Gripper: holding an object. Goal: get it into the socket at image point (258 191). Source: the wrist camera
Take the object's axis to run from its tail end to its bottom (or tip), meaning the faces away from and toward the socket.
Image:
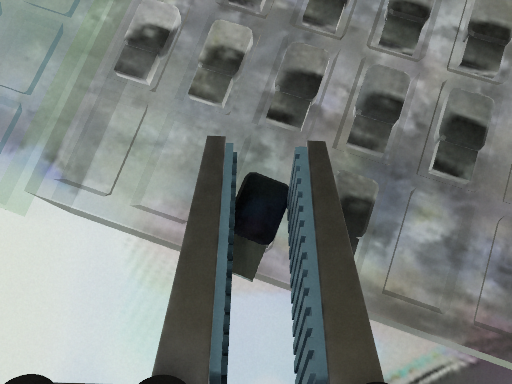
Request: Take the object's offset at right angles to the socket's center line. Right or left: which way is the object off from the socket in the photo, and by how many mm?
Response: Left, 1.6 mm
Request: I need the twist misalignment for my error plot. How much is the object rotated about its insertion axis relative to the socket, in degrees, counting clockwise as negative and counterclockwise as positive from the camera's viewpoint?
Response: -2°
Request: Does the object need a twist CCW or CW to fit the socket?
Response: It needs a 2° twist CCW.
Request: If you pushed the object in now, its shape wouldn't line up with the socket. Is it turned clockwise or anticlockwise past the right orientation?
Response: It's turned clockwise past it.
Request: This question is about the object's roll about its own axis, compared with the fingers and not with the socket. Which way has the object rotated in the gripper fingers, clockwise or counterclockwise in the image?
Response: Clockwise
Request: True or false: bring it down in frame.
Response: False
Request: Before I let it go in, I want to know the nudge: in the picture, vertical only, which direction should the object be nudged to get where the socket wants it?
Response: Up
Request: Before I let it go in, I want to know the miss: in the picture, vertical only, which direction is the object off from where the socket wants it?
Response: Down
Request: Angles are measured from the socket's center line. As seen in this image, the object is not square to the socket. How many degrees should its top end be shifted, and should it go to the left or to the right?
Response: 5 degrees, to the left
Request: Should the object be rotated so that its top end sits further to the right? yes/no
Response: no
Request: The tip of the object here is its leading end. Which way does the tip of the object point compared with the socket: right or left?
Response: Left
